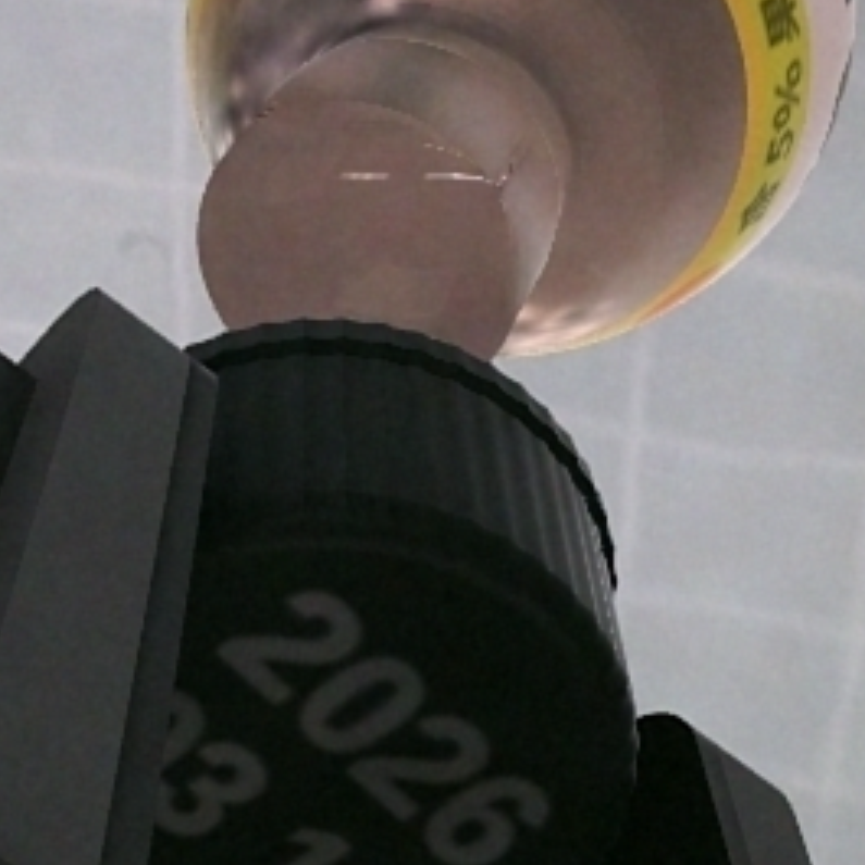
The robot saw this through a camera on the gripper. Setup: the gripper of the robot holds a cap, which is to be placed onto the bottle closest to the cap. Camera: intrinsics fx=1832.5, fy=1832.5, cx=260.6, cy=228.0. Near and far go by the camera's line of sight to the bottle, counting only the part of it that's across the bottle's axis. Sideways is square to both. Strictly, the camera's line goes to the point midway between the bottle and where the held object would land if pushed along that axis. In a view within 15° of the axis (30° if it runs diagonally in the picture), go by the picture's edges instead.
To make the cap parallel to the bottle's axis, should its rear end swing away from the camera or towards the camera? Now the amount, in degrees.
away, 7°
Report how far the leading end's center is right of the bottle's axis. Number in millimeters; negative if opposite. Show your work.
Leading end at [323, 568], bottle at [354, 260]
Gap along the axis ≈ 38.8 mm
Pushed straight on, it lands at [478, 273]
Its miss has a component of 112.0 px right
Scale that way ≈ 13.79 px/mm
Offset = 112.0 / 13.79 = 8.1 mm
=> +8.1
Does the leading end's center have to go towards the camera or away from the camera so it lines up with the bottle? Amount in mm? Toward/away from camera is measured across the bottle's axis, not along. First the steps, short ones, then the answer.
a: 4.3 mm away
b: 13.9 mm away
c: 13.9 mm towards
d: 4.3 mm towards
Leading end at [323, 568], bottle at [354, 260]
Gap along the axis ≈ 38.8 mm
Pushed straight on, it lands at [478, 273]
Its miss has a component of 52.5 px towards the camera
Scale that way ≈ 12.12 px/mm
Offset = 52.5 / 12.12 = 4.3 mm
=> a
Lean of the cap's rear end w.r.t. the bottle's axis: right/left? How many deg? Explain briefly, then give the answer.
Leading end at [323, 568]
10 mm back along its center line: [322, 687]
If it were straight, that would be at [265, 681]
The difference has a component of 51.9 px right
At about 20.67 px/mm, that's 51.9 / 20.67 = 2.5 mm
Its rear end leans asin(2.5 / 10) = 14° that way, so its leading end points left
=> right, 14°
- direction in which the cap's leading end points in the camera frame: [0.04, -0.41, 0.91]
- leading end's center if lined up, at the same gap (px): [163, 544]
